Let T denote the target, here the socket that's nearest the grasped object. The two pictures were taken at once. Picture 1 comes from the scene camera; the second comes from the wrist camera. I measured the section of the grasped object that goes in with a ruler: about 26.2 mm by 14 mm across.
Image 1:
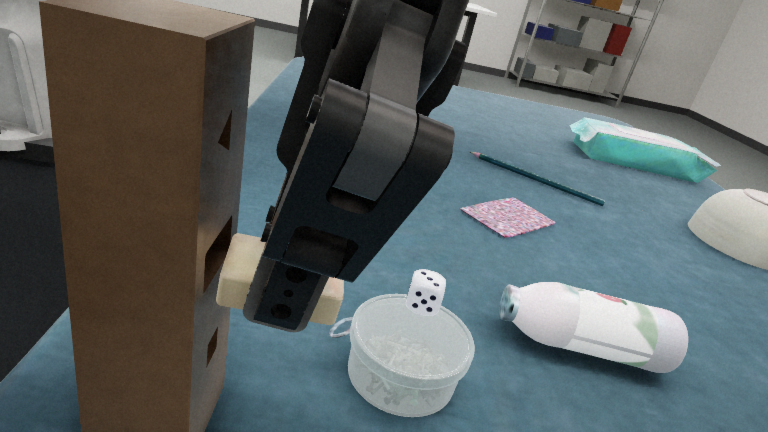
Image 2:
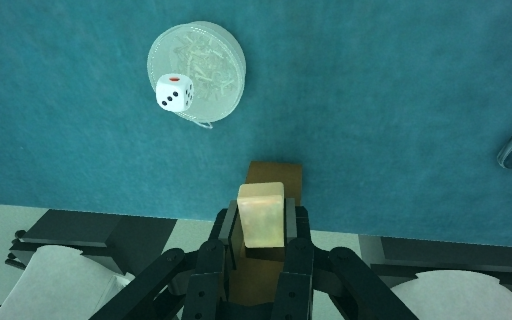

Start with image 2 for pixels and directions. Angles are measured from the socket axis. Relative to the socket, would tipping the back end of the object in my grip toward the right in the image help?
Yes

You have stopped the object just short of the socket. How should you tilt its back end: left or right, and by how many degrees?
Right, 5°

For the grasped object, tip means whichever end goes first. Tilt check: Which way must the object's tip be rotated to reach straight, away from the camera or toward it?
The tip must be rotated 4° away from the camera.

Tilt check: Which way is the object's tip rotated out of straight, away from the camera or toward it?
The tip is rotated 4° toward the camera.

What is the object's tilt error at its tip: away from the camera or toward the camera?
The tip is off by 4° toward the camera.

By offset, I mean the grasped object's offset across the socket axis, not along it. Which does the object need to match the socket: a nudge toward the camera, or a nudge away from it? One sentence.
It needs a nudge toward the camera.

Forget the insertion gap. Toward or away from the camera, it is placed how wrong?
Too far away from the camera

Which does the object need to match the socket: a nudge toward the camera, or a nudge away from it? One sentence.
It needs a nudge toward the camera.

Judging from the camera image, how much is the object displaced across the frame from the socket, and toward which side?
2 mm toward the right

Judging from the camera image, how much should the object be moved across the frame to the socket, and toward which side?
2 mm toward the left

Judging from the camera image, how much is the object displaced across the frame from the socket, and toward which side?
2 mm toward the right

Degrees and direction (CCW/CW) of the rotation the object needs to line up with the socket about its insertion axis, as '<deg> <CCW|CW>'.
4 CW
